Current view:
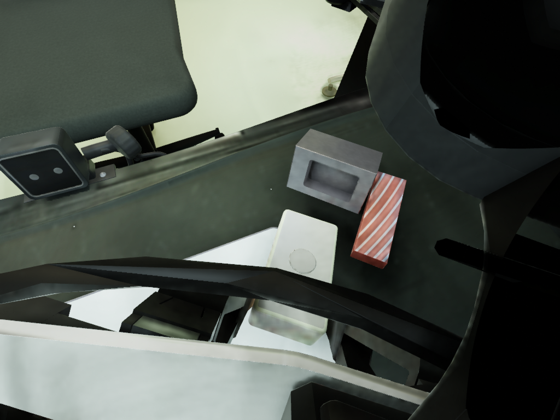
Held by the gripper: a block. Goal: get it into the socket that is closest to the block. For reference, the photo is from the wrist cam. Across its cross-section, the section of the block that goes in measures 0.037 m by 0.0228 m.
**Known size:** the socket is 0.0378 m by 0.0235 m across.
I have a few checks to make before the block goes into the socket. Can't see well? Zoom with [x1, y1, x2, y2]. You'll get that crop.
[200, 100, 480, 380]
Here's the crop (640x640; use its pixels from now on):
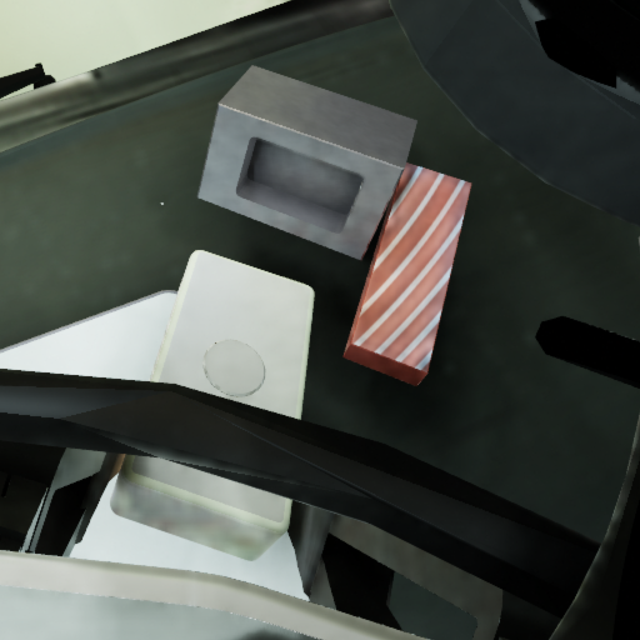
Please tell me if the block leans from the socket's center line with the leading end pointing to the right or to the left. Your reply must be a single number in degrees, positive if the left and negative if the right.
10
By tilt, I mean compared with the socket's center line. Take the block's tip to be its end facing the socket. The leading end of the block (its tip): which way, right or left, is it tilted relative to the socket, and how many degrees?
Left, 10°
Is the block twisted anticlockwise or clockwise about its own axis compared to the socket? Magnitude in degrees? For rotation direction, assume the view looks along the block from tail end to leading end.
5 degrees clockwise
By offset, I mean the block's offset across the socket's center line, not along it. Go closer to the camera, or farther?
Closer.
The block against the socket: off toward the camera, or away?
away
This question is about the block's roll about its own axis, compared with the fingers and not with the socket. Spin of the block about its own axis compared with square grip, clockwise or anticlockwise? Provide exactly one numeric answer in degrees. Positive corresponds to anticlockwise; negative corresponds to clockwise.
0
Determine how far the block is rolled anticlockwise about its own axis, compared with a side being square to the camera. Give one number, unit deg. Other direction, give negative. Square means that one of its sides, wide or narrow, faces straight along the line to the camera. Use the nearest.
-8
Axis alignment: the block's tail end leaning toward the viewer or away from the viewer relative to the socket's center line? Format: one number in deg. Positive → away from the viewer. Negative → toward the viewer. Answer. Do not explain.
6
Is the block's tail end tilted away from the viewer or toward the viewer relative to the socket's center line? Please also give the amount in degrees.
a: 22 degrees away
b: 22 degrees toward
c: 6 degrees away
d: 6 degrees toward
c
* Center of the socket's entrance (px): (296, 186)
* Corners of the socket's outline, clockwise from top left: (250, 135), (365, 176), (340, 235), (234, 194)
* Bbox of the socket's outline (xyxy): [234, 135, 365, 235]
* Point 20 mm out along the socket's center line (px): (280, 217)
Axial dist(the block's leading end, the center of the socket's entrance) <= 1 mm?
No
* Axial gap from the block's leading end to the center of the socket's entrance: 37.4 mm
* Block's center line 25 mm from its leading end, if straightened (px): (216, 343)
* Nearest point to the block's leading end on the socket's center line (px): (263, 249)
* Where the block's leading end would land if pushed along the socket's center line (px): (279, 223)
